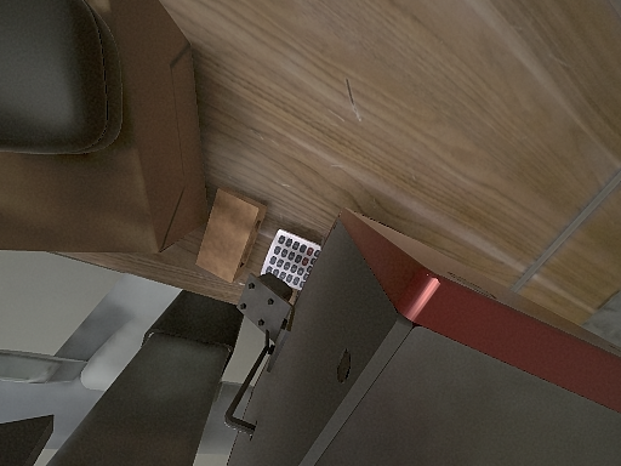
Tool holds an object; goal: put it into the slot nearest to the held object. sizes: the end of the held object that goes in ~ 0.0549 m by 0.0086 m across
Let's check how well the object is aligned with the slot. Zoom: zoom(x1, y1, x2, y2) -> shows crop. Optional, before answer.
zoom(210, 170, 340, 300)
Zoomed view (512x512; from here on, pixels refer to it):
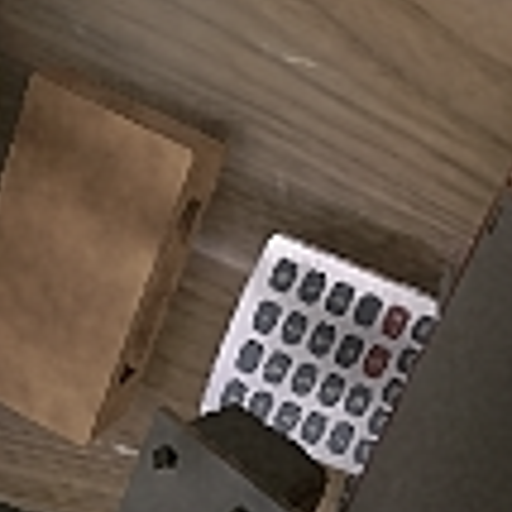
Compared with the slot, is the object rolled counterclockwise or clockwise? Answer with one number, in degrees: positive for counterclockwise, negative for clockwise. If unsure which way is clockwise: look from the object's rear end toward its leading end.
-2
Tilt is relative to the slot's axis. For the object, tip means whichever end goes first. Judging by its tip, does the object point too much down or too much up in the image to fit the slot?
down
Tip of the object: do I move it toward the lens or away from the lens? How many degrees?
Away from the lens, 10°
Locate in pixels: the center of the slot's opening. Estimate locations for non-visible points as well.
(158, 293)
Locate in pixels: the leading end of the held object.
(231, 320)
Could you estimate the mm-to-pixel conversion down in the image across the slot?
3.9
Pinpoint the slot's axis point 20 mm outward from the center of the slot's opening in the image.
(225, 328)
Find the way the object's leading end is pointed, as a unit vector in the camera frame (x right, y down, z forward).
[-0.91, -0.39, -0.11]
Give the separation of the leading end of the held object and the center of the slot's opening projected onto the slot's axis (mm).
20.4 mm
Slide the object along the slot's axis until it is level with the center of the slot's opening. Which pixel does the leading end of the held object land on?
(163, 285)
